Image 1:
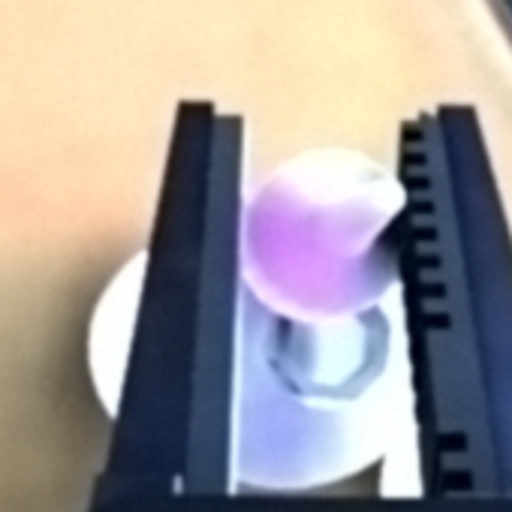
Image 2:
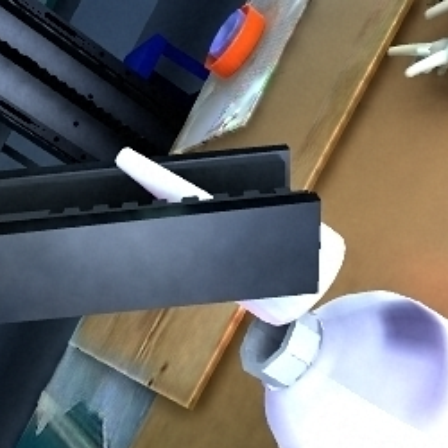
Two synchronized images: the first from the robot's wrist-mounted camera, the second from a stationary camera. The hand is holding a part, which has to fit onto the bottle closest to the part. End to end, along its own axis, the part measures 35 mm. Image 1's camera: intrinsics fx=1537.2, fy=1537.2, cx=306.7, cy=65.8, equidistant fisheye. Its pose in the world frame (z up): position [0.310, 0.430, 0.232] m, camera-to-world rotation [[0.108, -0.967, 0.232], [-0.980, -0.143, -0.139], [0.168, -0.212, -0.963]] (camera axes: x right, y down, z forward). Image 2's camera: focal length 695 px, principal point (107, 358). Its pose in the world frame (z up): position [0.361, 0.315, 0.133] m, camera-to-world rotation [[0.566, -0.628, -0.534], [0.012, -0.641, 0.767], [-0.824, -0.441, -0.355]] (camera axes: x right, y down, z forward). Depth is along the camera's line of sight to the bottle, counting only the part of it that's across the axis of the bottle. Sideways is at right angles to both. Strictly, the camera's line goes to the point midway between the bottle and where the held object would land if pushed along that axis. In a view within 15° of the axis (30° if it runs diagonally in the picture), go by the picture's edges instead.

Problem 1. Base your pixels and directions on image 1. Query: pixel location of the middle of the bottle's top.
(333, 340)
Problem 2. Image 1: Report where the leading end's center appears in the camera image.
(314, 243)
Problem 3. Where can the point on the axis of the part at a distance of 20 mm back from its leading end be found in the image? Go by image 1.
(349, 218)
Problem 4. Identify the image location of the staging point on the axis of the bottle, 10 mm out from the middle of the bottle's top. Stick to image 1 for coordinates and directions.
(352, 336)
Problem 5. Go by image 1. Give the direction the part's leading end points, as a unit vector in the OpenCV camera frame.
[-0.16, 0.23, 0.96]
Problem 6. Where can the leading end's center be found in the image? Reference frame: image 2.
(305, 281)
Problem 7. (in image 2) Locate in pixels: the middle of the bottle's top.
(266, 335)
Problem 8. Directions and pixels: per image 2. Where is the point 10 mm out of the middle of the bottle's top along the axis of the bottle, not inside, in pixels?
(217, 306)
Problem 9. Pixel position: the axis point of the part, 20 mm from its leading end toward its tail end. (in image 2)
(205, 211)
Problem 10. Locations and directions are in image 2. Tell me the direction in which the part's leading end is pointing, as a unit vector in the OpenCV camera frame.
[0.82, 0.46, 0.35]
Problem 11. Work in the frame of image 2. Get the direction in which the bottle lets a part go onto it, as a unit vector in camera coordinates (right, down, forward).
[0.82, 0.44, 0.36]
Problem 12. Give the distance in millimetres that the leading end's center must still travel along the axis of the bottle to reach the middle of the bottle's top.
0.2 mm
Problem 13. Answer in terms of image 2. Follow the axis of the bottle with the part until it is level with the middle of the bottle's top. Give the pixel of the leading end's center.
(306, 282)
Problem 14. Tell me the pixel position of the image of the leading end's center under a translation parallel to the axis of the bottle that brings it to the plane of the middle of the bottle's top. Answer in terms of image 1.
(313, 243)
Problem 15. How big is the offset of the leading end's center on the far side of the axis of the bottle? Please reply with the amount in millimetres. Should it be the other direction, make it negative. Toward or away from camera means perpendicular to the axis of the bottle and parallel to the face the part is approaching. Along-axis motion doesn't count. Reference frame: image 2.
-0.9
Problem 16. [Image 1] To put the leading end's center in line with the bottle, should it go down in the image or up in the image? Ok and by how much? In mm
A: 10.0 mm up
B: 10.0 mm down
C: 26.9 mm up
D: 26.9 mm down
B
